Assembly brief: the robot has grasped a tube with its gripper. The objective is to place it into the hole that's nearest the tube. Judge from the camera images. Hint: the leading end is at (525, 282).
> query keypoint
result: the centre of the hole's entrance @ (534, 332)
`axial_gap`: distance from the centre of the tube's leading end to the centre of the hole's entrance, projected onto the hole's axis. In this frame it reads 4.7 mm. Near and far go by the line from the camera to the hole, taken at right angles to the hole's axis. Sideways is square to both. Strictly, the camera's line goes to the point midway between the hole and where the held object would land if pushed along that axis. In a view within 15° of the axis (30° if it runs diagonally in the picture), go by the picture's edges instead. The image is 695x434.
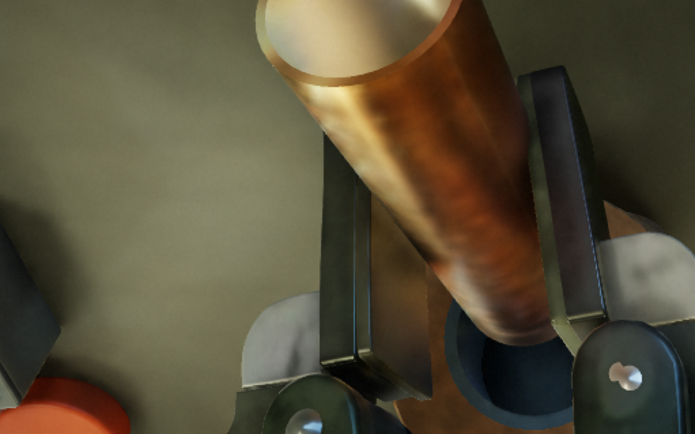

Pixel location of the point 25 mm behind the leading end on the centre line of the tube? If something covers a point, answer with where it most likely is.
(491, 223)

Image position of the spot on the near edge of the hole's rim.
(575, 403)

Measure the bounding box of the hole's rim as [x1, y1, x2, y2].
[456, 256, 614, 415]

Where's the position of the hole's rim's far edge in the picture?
(496, 267)

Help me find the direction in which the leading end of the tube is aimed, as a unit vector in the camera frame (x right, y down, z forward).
[0.24, 0.51, 0.82]

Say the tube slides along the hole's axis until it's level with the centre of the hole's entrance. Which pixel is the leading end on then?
(529, 289)

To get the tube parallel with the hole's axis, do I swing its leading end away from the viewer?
Yes

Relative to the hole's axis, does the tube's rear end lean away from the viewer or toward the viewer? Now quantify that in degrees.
4.3° away

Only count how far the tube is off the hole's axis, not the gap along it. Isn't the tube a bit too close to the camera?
No
